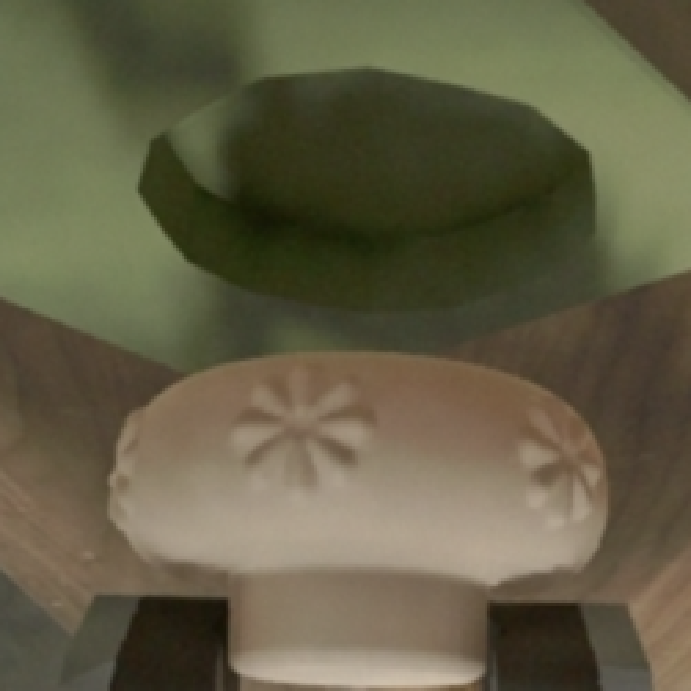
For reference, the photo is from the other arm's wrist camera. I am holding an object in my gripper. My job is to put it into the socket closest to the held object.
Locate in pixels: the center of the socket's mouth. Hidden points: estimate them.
(370, 211)
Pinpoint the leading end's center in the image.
(365, 414)
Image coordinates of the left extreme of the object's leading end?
(156, 406)
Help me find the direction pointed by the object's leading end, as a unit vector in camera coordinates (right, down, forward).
[0.03, -0.89, 0.46]
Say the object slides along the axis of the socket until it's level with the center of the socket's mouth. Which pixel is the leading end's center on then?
(373, 233)
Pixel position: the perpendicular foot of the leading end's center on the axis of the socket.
(362, 396)
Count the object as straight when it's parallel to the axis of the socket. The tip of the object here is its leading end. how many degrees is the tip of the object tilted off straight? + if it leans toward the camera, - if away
+4°
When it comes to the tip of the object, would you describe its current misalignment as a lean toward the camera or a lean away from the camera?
Toward
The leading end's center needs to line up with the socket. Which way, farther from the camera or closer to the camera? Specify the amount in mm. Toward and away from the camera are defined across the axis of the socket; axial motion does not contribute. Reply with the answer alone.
closer, 5.2 mm
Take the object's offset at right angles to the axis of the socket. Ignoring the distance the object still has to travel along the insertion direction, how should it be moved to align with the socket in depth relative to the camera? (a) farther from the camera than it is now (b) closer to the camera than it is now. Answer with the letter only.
b
